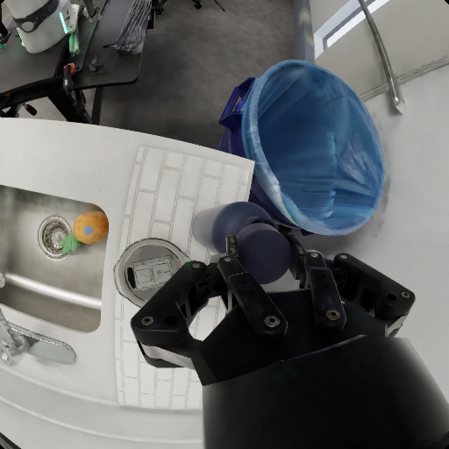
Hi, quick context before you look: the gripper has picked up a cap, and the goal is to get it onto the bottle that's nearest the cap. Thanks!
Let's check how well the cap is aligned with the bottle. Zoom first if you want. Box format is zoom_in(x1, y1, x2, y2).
zoom_in(190, 200, 310, 320)
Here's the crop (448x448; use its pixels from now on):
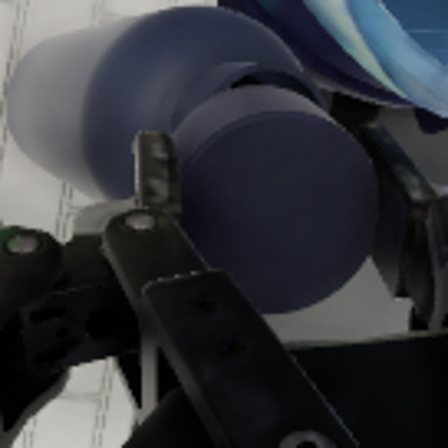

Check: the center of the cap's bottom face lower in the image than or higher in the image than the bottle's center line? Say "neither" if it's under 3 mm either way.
Lower

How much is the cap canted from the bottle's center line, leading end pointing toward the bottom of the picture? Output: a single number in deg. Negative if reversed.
-13

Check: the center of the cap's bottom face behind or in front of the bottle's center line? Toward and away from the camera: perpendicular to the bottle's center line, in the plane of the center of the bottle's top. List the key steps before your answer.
Leading end at [254, 177], bottle at [269, 135]
Gap along the axis ≈ 17.1 mm
Pushed straight on, it lands at [224, 168]
Its miss has a component of 36.3 px toward the viewer
Scale that way ≈ 3.69 px/mm
Offset = 36.3 / 3.69 = 9.8 mm
Final answer: In front

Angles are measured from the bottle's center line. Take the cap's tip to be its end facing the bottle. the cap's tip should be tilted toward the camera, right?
yes

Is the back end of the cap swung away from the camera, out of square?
No
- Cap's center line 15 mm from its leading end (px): [266, 198]
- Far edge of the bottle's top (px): [331, 149]
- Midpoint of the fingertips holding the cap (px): [259, 165]
